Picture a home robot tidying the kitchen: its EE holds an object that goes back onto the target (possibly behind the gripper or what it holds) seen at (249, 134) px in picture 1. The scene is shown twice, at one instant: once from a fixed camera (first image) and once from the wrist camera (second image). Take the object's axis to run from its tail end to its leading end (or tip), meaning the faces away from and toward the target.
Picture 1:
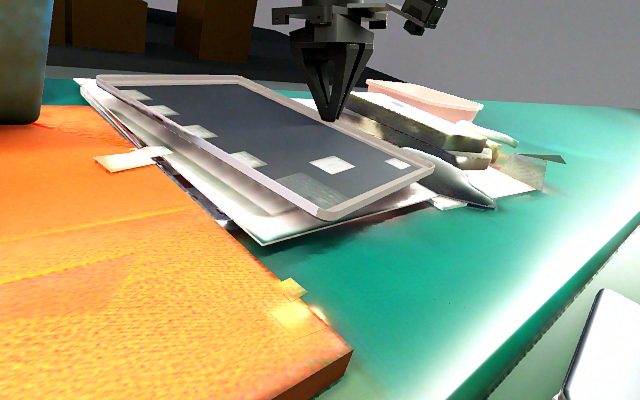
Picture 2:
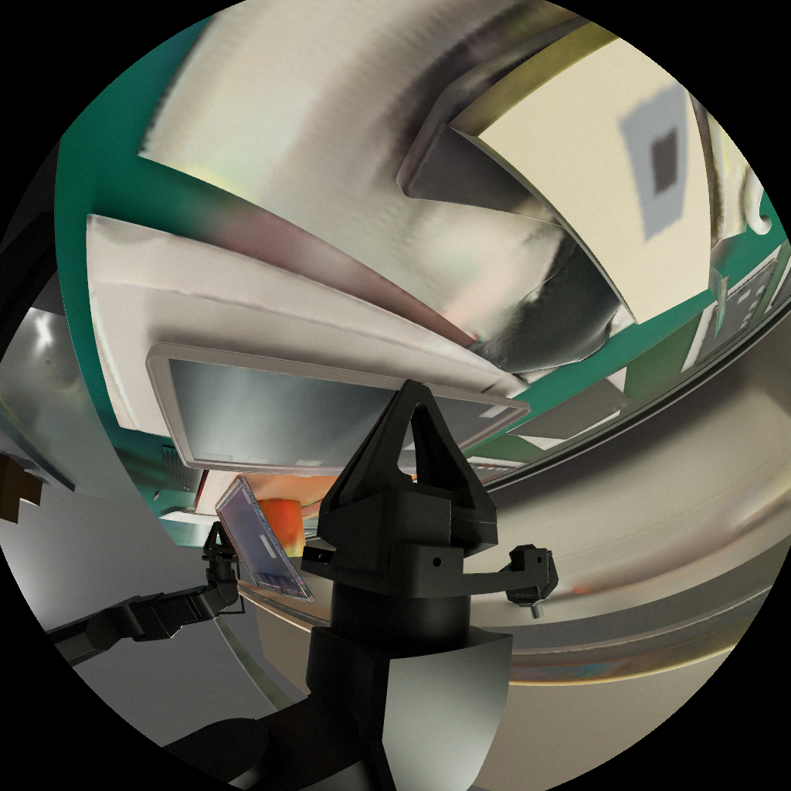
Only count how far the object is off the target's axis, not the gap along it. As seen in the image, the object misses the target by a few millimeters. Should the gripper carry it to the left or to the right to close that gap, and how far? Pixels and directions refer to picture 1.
To the left, 14.3 mm
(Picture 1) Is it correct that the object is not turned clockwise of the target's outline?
Yes
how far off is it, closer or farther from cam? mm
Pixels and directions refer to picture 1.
closer, 25.5 mm
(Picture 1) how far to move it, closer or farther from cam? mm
farther, 25.5 mm
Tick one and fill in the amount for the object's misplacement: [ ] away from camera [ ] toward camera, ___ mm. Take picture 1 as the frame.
Toward camera, 25.5 mm
